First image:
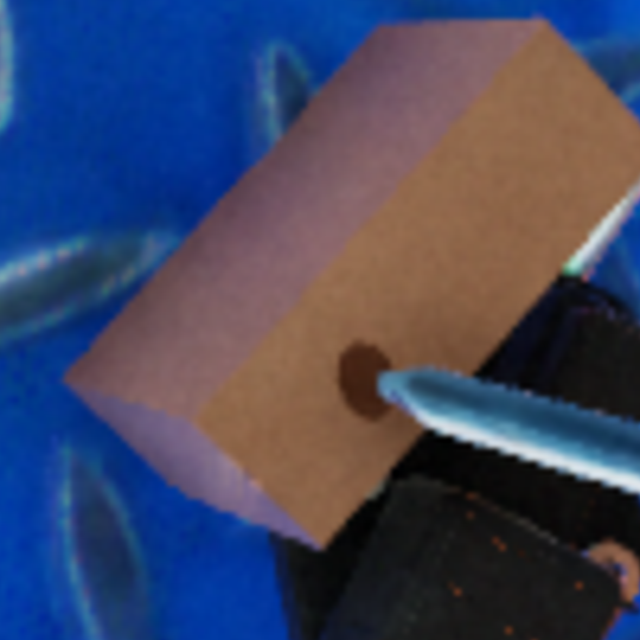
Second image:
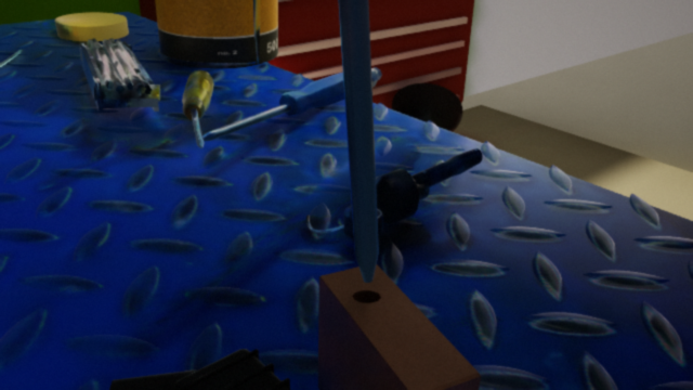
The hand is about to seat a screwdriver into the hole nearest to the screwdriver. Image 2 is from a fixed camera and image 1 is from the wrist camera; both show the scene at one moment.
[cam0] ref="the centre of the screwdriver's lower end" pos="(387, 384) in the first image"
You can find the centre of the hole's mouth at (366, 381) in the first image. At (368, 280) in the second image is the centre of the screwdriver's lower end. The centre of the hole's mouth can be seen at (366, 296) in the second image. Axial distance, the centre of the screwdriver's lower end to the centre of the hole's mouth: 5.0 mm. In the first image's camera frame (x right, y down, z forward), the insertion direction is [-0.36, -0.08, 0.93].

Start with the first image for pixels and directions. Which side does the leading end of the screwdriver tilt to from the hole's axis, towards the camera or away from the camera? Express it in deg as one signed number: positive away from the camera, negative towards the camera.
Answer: -7
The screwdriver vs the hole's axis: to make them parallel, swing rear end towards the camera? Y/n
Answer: yes
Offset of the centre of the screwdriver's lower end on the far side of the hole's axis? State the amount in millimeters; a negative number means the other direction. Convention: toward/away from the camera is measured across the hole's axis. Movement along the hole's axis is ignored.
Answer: -0.1
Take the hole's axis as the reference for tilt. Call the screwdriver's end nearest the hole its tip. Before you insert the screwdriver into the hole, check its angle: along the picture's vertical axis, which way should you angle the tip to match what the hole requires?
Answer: Down
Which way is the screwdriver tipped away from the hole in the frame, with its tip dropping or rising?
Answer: rising
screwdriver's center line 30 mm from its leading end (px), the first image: (565, 446)
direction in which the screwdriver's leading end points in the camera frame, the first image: [-0.45, -0.15, 0.88]
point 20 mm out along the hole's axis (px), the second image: (370, 230)
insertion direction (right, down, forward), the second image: [-0.03, 0.89, 0.45]
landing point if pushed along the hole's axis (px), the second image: (367, 296)
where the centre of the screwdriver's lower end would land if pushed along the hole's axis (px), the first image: (366, 378)
